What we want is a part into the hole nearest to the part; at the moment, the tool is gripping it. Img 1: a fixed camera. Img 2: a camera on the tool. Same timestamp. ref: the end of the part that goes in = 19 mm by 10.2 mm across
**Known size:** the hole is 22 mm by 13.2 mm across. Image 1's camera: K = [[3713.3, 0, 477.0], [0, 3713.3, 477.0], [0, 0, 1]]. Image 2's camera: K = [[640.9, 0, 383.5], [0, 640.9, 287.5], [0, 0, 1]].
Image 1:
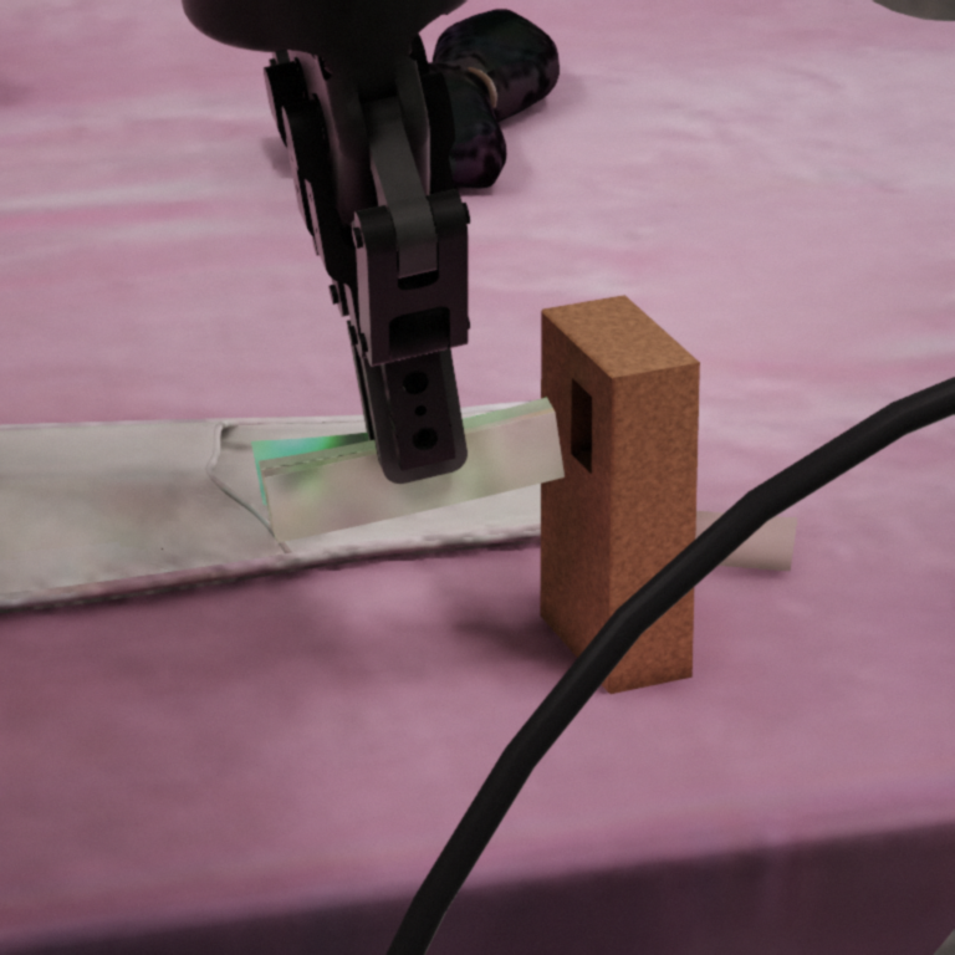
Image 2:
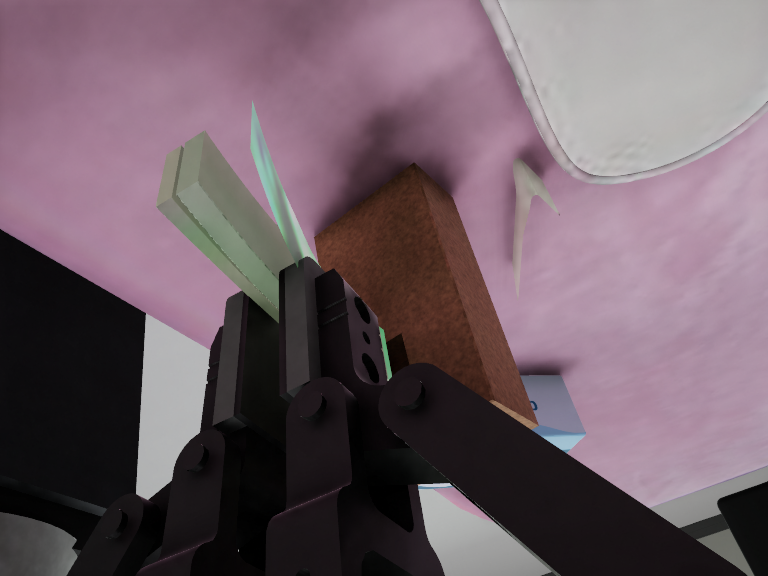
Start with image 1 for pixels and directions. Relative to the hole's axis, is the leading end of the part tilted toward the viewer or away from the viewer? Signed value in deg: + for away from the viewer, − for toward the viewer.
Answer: -13

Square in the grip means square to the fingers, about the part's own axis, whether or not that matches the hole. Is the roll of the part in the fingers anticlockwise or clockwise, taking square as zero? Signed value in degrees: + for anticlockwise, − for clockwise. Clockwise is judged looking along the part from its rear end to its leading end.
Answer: +1

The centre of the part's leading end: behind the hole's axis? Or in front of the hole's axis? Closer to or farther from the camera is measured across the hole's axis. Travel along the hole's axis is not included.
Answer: Behind

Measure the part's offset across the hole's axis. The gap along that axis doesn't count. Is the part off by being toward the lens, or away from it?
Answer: Away from the lens, 0.6 mm.

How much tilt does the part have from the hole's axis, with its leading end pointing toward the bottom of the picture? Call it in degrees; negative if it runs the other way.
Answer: -2

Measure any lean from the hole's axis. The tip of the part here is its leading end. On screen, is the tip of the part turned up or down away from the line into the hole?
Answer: up

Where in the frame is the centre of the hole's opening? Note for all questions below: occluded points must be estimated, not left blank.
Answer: (581,425)

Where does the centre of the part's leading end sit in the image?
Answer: (555,436)

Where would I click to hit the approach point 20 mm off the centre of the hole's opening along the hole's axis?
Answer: (510,438)

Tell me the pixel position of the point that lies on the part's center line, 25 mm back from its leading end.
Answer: (461,457)

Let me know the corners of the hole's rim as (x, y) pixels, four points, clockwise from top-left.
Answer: (571,377), (592,397), (591,474), (571,453)

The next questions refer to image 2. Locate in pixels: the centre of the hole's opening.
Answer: (391,375)

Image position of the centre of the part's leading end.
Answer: (373,362)

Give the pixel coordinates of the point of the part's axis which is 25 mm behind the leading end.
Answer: (323,310)

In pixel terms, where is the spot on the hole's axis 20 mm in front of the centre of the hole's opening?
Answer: (344,351)

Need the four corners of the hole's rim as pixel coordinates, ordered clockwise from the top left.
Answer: (366,354), (401,332), (418,399), (380,420)

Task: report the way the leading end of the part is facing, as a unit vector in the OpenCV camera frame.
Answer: [0.48, 0.59, 0.65]

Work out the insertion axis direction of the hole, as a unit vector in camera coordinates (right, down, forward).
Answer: [0.62, 0.40, 0.68]

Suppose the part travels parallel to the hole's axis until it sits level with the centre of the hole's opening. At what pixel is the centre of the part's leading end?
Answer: (389,370)

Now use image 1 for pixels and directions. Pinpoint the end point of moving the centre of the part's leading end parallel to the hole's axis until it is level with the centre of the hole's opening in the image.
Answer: (581,432)

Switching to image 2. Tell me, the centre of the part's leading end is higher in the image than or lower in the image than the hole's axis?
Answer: Higher

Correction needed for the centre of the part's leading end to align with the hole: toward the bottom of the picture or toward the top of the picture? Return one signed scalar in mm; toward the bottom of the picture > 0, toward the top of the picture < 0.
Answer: +1.0
